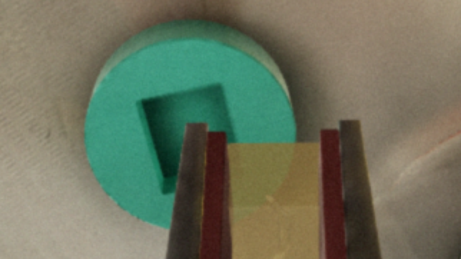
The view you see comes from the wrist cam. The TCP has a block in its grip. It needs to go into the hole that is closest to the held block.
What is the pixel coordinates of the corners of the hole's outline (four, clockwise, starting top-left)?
(134, 101), (221, 81), (244, 177), (162, 195)
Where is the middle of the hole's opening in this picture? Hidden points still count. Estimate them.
(191, 139)
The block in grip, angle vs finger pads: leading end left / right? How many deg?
0°
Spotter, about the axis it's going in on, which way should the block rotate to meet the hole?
Counterclockwise
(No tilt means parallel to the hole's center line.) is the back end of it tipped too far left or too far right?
left
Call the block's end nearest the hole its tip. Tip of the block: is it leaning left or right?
Right.
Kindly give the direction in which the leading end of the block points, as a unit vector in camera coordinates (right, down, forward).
[0.00, -0.76, 0.65]
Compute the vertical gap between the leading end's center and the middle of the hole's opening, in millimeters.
30.5
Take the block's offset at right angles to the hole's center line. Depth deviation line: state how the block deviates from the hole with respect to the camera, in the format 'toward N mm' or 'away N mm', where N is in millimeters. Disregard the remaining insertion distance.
toward 4.6 mm
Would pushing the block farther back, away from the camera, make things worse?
No
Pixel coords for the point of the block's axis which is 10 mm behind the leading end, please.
(274, 222)
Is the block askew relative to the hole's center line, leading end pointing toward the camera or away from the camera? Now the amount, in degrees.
26° toward
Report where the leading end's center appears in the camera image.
(274, 177)
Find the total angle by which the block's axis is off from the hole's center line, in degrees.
27
